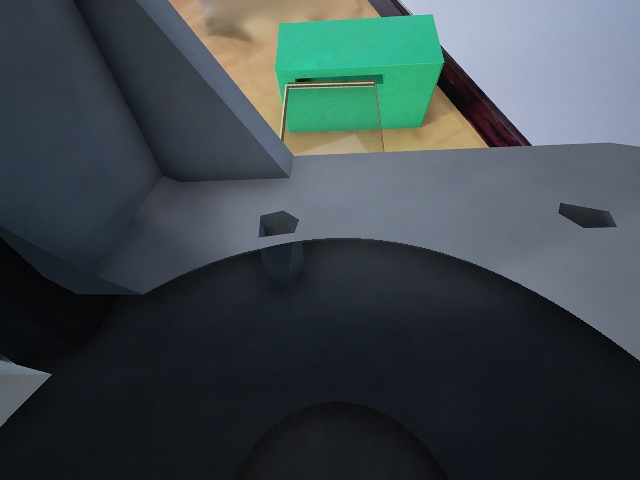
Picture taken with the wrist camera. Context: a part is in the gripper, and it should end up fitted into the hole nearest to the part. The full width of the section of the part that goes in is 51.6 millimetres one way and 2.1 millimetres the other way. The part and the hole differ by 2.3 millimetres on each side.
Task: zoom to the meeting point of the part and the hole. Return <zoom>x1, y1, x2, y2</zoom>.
<zoom>230, 0, 460, 230</zoom>
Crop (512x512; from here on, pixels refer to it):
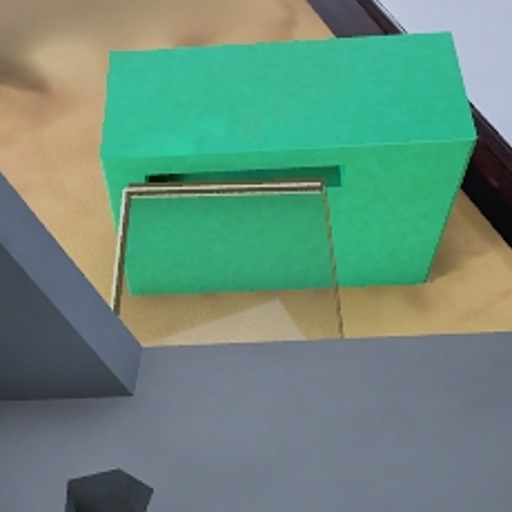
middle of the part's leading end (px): (224, 182)
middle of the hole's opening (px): (243, 180)
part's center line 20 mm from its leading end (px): (224, 237)
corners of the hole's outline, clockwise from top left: (144, 175), (345, 165), (341, 186), (147, 196)
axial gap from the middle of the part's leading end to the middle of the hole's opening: 17 mm
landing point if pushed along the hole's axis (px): (223, 138)
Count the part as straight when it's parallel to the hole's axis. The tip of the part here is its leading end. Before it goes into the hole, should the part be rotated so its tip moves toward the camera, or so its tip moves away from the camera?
It should be rotated so its tip moves toward the camera.
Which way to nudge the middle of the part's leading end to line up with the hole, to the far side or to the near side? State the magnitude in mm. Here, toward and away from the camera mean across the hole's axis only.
13 mm to the far side
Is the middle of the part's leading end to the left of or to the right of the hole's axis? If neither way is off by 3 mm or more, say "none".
left
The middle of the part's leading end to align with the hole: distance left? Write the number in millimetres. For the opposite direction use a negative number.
-5
